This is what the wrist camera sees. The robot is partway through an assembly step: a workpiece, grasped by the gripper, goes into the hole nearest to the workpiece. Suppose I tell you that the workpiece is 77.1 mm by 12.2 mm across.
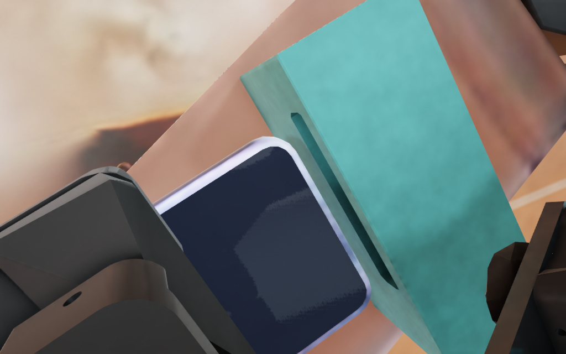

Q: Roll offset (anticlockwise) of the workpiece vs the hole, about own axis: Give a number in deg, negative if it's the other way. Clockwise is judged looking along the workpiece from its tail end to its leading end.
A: -2
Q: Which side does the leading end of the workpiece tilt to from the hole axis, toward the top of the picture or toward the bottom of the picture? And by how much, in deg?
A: 0 degrees
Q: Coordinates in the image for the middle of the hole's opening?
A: (345, 204)
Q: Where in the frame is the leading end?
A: (330, 215)
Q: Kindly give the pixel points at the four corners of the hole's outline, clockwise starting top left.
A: (288, 113), (299, 112), (400, 291), (382, 279)
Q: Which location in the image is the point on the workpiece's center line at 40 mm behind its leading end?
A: (238, 278)
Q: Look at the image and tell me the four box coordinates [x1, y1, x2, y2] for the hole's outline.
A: [288, 112, 400, 291]
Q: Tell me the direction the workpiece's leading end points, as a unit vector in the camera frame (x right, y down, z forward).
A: [0.83, -0.54, 0.15]
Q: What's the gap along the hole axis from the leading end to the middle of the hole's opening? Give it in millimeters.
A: 7 mm
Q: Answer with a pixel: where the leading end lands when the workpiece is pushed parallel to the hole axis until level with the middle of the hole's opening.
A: (345, 205)
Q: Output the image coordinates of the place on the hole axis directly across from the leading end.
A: (330, 215)
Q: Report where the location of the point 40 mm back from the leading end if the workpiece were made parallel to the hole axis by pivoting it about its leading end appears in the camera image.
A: (238, 279)
